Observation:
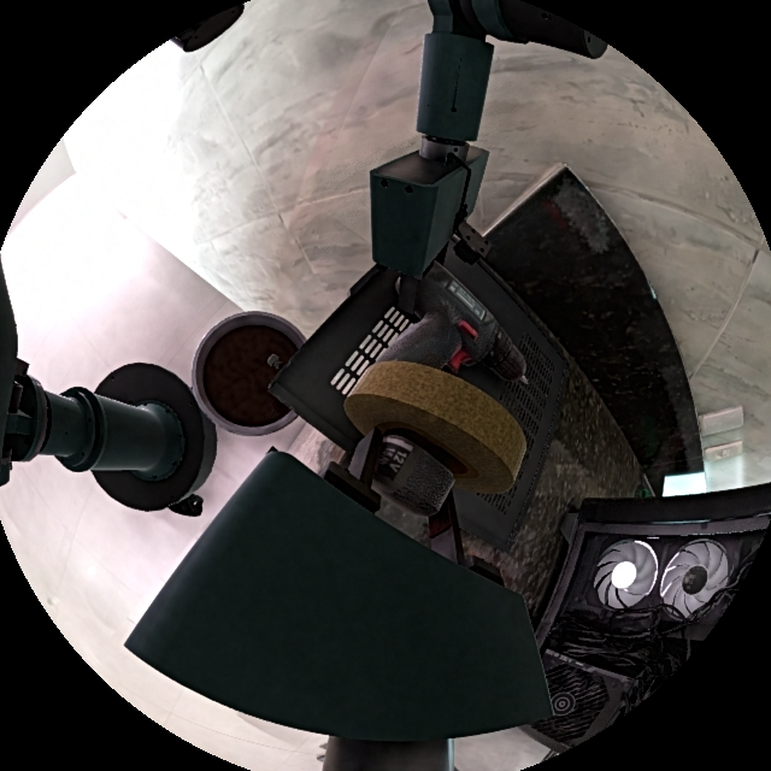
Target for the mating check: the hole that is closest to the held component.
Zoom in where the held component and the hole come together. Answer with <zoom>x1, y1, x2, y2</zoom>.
<zoom>340, 370, 500, 530</zoom>
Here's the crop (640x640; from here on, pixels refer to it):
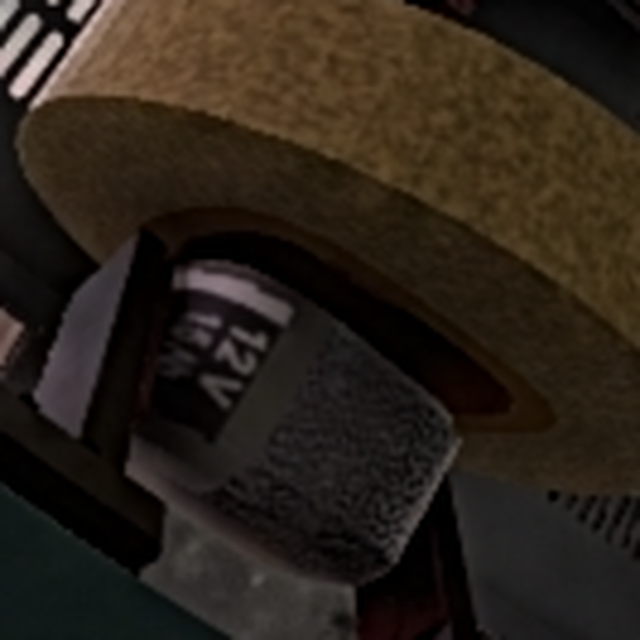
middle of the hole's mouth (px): (335, 332)
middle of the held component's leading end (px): (303, 355)
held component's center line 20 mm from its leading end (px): (239, 458)
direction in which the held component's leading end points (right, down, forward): [0.53, -0.73, 0.43]
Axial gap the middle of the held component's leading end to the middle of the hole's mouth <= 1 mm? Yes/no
no
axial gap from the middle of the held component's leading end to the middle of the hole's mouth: 5 mm
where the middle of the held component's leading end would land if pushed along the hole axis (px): (317, 329)
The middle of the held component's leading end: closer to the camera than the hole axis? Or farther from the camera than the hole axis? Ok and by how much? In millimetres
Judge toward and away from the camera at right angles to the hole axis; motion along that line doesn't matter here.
Hard to tell from this view: probably between 5 mm closer and 7 mm farther. A closer look or another angle would help.
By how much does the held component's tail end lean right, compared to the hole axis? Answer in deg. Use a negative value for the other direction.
-3
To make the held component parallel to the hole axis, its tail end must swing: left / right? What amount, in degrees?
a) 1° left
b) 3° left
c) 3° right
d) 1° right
c
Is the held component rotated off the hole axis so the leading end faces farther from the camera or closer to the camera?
farther
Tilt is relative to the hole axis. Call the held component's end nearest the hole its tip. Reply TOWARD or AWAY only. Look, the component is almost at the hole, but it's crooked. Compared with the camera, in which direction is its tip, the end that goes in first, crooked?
AWAY
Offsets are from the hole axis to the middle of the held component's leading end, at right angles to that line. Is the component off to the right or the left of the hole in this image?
The left
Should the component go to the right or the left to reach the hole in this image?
The right
